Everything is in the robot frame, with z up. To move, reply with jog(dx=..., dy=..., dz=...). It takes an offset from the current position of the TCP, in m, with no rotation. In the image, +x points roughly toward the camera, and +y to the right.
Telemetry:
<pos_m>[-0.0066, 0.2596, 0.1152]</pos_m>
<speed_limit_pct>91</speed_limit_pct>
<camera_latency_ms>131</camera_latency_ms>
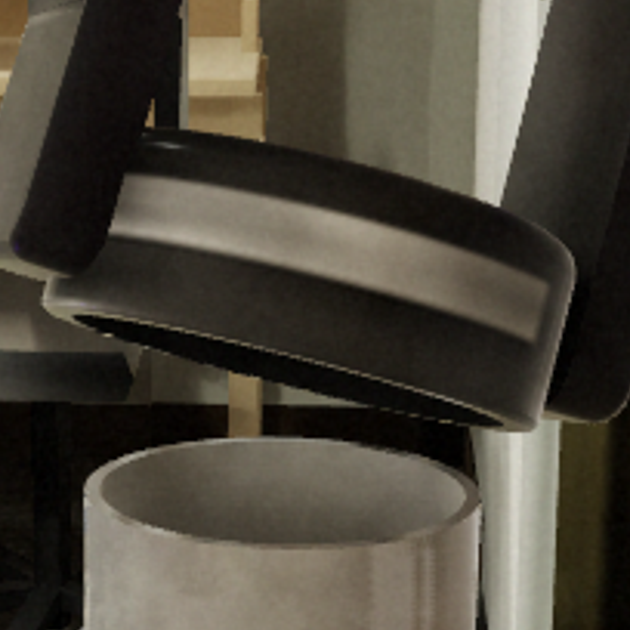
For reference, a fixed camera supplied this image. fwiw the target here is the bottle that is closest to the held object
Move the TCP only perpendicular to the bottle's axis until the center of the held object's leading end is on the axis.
jog(dx=-0.0005, dy=-0.0002, dz=0.0000)
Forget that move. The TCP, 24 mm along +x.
jog(dx=0.0240, dy=0.0000, dz=0.0000)
